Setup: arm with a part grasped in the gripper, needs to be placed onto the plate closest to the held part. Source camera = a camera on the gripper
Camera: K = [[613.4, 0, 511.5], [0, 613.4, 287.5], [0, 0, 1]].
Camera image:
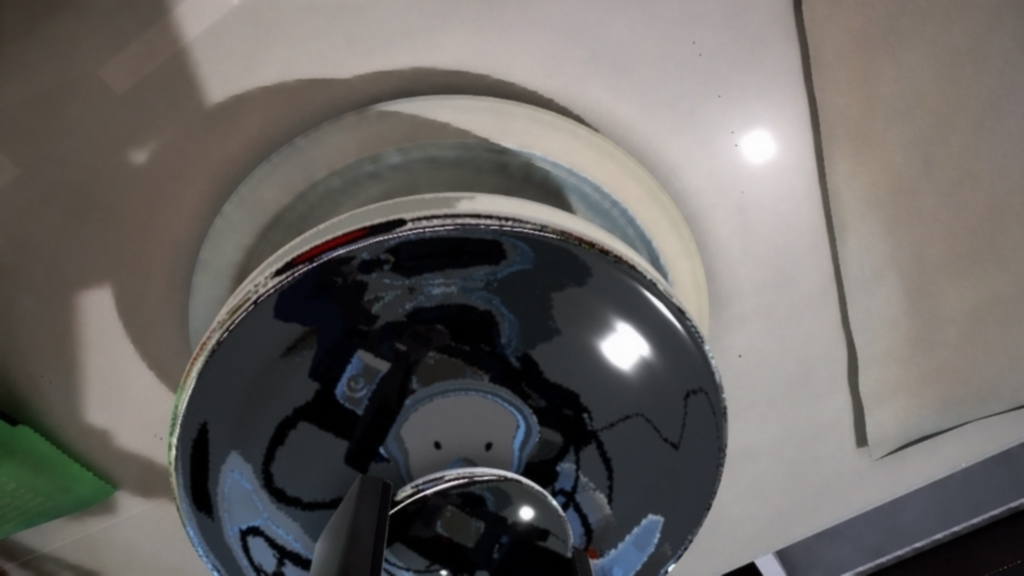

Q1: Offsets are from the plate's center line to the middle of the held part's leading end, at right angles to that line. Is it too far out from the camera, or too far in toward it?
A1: Too far out from the camera, 2.4 mm.

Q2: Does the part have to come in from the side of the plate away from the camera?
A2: Yes

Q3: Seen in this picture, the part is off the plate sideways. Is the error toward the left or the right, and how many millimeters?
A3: Toward the right, 1.2 mm

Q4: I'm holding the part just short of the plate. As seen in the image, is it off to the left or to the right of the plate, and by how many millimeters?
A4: To the right, 1.2 mm

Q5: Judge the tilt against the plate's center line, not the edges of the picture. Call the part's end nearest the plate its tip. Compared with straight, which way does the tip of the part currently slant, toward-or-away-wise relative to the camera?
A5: Away from the camera

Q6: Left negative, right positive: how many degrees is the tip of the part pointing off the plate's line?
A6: -2°

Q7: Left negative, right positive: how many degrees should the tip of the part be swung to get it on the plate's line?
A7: 2°

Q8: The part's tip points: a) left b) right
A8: a
